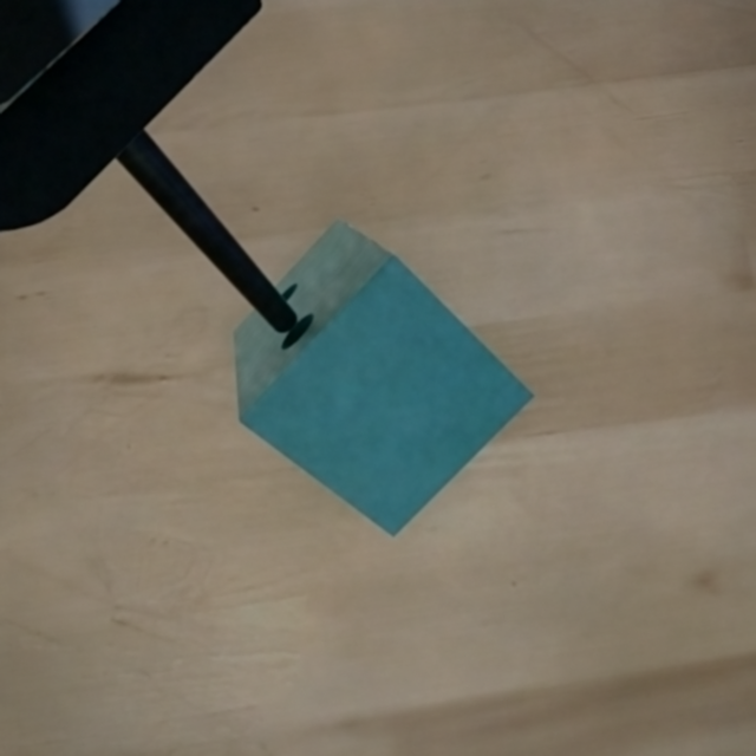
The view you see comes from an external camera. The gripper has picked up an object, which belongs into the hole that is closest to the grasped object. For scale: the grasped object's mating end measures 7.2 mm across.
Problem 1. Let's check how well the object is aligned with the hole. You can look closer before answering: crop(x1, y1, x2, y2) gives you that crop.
crop(170, 210, 350, 390)
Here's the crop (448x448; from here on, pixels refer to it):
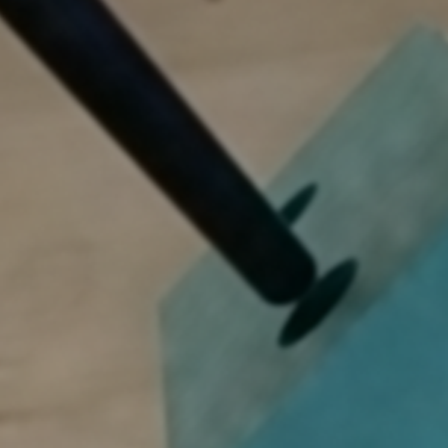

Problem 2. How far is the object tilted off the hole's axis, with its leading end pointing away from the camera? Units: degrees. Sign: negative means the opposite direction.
20

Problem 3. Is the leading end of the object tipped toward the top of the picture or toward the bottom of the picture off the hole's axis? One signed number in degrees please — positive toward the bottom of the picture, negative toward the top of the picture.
7
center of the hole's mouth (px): [317, 302]
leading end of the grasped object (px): [296, 288]
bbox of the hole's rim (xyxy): [277, 257, 358, 349]
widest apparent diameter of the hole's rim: 119 px
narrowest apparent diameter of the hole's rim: 32 px
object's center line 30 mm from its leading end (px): [93, 56]
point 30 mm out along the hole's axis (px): [64, 85]
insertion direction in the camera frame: [0.69, 0.61, 0.40]
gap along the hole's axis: 2.6 mm
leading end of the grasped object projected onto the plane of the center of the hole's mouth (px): [316, 305]
